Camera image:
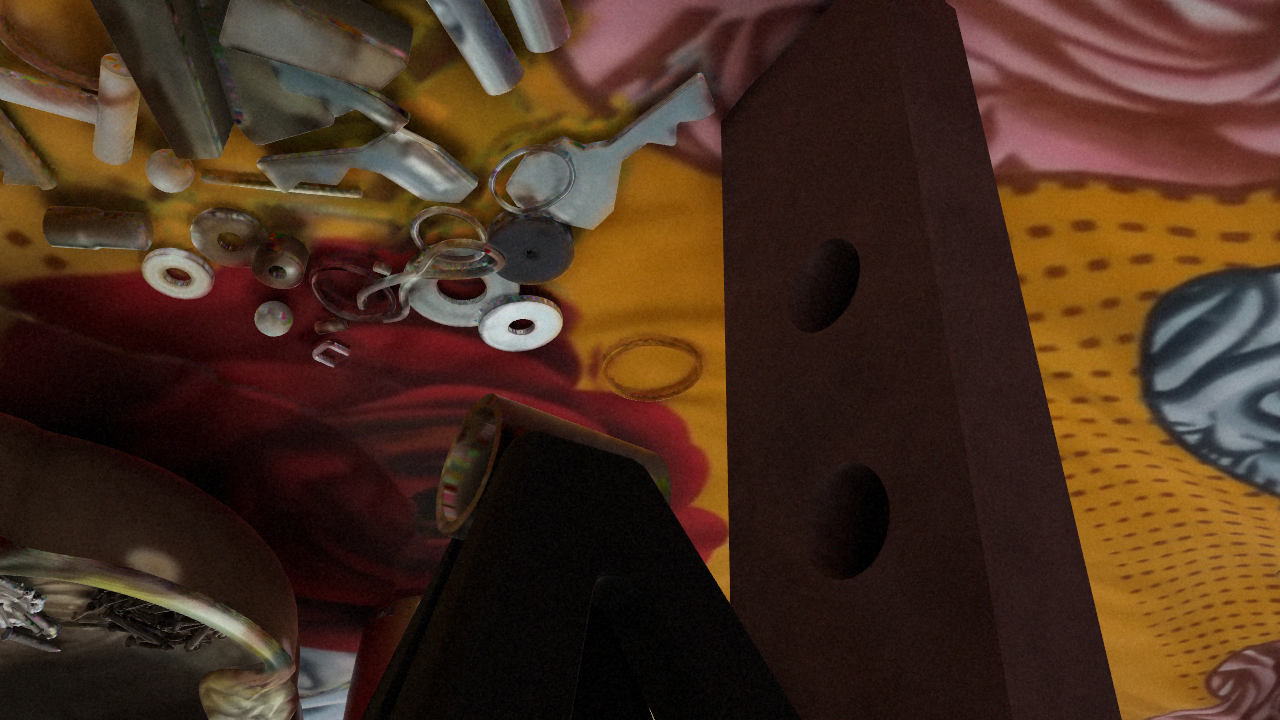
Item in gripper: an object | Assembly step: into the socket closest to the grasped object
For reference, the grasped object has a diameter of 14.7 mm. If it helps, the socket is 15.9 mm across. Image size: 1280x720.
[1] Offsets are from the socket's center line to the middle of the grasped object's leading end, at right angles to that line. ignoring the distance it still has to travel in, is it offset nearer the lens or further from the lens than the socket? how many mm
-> nearer the lens, 3.2 mm

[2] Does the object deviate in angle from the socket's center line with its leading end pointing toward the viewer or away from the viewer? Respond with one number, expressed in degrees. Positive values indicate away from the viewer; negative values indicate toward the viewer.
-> 0

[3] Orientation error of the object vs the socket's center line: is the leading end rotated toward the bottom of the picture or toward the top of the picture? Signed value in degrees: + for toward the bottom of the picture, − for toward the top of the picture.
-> 3

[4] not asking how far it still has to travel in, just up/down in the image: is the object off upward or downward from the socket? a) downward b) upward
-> a

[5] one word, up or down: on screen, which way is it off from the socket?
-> down
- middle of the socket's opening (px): (843, 519)
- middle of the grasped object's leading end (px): (632, 515)
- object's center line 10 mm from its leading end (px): (554, 490)
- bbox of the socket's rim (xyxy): [802, 462, 889, 579]
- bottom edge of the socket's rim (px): (830, 578)
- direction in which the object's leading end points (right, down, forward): [0.82, 0.35, 0.45]
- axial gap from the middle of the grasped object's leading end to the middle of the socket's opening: 34.0 mm
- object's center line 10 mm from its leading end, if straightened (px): (552, 495)
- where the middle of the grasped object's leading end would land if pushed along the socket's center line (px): (850, 568)
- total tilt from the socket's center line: 3°
